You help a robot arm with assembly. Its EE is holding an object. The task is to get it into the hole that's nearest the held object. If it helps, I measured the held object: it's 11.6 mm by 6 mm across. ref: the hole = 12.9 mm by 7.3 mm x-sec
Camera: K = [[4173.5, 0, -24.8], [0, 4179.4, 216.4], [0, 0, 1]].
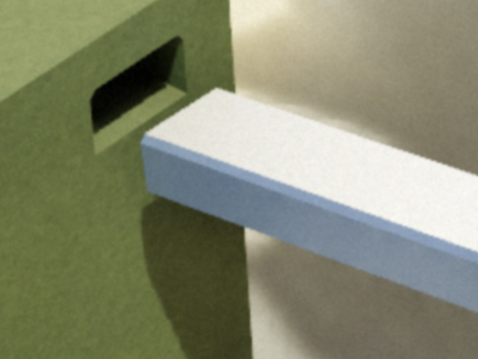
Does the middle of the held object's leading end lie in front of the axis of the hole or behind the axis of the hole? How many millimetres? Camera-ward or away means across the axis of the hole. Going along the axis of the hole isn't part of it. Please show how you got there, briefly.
Leading end at [184, 137], hole at [138, 93]
Gap along the axis ≈ 5.6 mm
Pushed straight in, it lands at [142, 116]
Its miss has a component of 13.3 px away from the viewer
Scale that way ≈ 6.13 px/mm
Offset = 13.3 / 6.13 = 2.2 mm
Final answer: Behind, 2.2 mm
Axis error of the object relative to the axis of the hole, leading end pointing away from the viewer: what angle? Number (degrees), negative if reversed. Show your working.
If it were straight, the object would be seen about 55° from end-on
It's seen about 51° from end-on
Its rear end leans 55 - 51 = 4° toward the viewer, so its leading end points away from the viewer
Final answer: +4
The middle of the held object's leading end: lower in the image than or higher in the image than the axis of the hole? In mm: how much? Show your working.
Leading end at [184, 137], hole at [138, 93]
Gap along the axis ≈ 5.6 mm
Pushed straight in, it lands at [142, 116]
Its miss has a component of 19.2 px toward the bottom of the picture
Scale that way ≈ 10.4 px/mm
Offset = 19.2 / 10.4 = 1.8 mm
Final answer: Lower, 1.8 mm
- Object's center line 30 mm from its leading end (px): [426, 223]
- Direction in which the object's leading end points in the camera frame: [-0.70, -0.27, 0.66]
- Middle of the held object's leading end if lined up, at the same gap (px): [181, 114]
